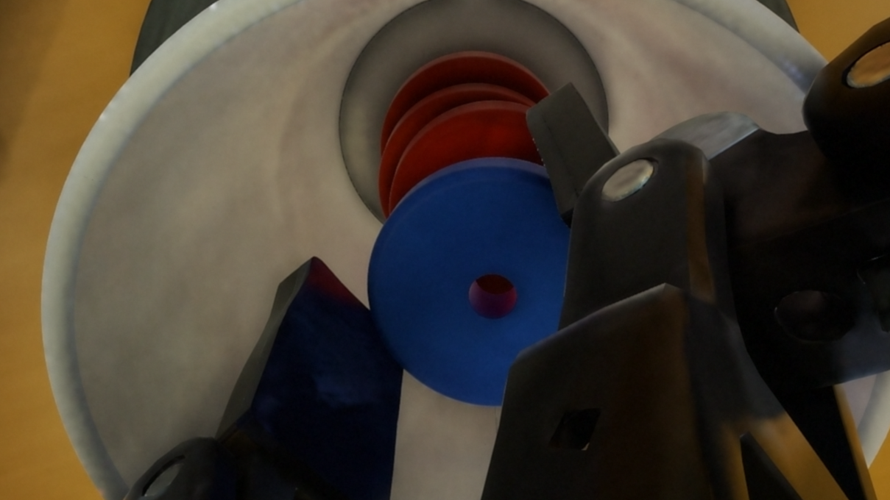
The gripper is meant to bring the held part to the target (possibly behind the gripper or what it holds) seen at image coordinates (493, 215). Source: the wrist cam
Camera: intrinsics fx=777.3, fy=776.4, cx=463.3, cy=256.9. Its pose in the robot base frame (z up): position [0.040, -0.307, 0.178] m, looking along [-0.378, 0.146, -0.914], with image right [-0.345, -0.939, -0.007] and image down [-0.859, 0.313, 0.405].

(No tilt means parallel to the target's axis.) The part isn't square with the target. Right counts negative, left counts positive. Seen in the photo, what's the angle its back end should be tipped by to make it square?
-5°
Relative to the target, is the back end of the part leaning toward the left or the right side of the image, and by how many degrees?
Toward the left side, 5 degrees
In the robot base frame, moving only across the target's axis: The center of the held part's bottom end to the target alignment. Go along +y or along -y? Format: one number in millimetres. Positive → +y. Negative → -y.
-0.8
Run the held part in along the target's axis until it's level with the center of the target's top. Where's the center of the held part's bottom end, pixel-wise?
(492, 227)
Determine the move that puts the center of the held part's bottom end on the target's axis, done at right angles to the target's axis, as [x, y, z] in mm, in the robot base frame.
[2.1, -0.8, 0.0]
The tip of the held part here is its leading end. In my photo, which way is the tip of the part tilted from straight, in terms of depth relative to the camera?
Away from the camera
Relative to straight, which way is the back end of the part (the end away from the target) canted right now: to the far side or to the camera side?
Camera side
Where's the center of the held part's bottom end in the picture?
(496, 273)
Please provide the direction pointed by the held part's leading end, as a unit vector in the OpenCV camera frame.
[0.10, -0.32, 0.94]
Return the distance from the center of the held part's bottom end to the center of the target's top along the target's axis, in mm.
19.4 mm
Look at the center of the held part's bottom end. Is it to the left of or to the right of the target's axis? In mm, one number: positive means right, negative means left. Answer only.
-0.2
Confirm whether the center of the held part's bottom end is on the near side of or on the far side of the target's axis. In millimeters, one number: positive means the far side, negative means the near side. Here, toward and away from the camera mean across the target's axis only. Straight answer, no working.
2.2
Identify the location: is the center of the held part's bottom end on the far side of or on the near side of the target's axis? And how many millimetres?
far side, 2.2 mm
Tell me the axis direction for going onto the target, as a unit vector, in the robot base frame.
[0.00, 0.00, -1.00]
